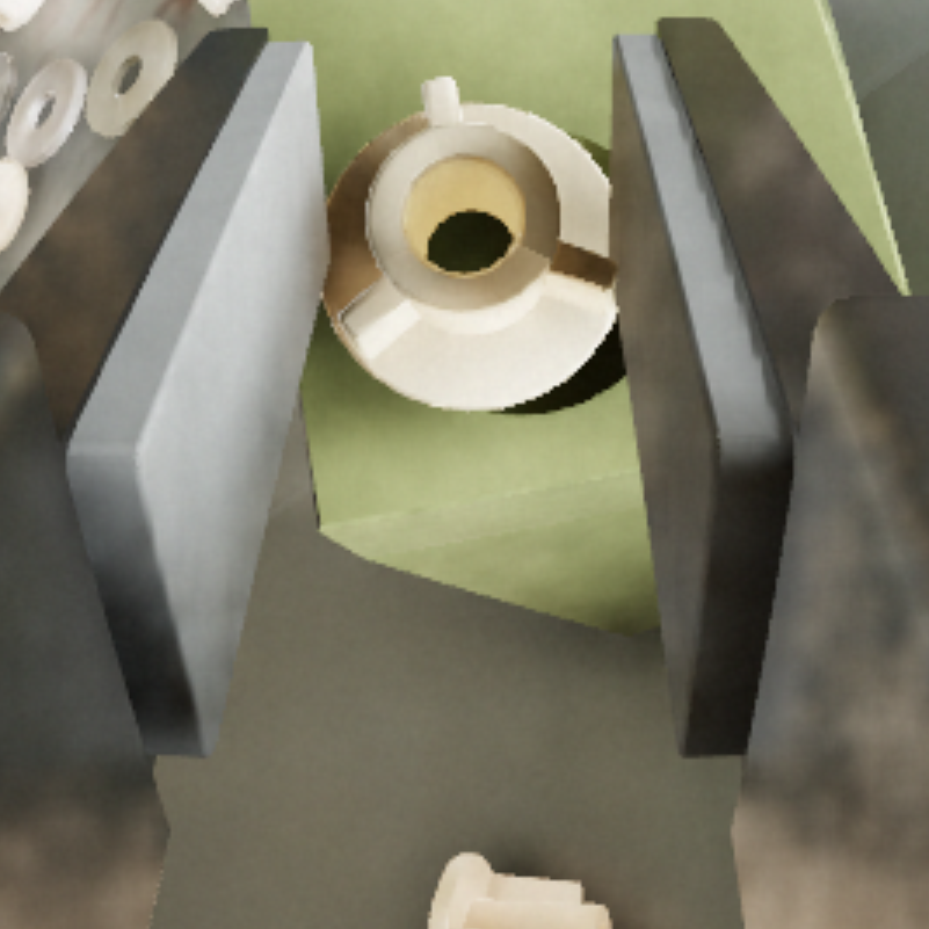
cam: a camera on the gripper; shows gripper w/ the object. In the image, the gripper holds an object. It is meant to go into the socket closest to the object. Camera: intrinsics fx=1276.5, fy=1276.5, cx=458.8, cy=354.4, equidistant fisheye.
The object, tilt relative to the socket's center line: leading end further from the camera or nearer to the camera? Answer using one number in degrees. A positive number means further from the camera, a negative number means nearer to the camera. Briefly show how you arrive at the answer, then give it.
Leading end at (472, 257)
10 mm back along its center line: (467, 237)
If it were straight, that would be at (460, 212)
The difference has a component of 25.0 px nearer to the camera
At about 13.26 px/mm, that's 25.0 / 13.26 = 1.9 mm
Its back end leans asin(1.9 / 10) = 11° that way, so its leading end points further from the camera
Answer: 11
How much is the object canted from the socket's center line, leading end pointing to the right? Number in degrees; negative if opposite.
-1
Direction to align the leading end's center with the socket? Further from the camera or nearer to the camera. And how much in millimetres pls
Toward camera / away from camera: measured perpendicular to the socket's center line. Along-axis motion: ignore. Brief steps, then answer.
Leading end at (472, 257), socket at (522, 265)
Gap along the axis ≈ 4.8 mm
Pushed straight in, it lands at (477, 277)
Its miss has a component of 2.8 px nearer to the camera
Scale that way ≈ 11.62 px/mm
Offset = 2.8 / 11.62 = 0.2 mm
Answer: further, 0.2 mm
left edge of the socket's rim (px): (372, 294)
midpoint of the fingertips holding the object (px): (465, 148)
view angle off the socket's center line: 19 degrees
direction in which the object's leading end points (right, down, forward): [0.04, 0.07, 1.00]
